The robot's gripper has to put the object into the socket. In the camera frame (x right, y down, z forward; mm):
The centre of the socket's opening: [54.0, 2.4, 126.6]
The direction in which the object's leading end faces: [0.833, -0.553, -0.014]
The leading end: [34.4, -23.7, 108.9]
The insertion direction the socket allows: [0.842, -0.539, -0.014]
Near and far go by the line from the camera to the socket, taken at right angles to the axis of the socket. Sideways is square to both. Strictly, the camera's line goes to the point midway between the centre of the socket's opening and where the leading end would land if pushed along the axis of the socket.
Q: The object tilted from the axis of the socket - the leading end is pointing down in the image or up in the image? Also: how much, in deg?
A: 1° up
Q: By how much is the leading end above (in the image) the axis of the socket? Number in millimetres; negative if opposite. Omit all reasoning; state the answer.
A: 30
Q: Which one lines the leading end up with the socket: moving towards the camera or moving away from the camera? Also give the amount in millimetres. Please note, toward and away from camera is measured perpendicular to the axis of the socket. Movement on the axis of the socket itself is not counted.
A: 22 mm away
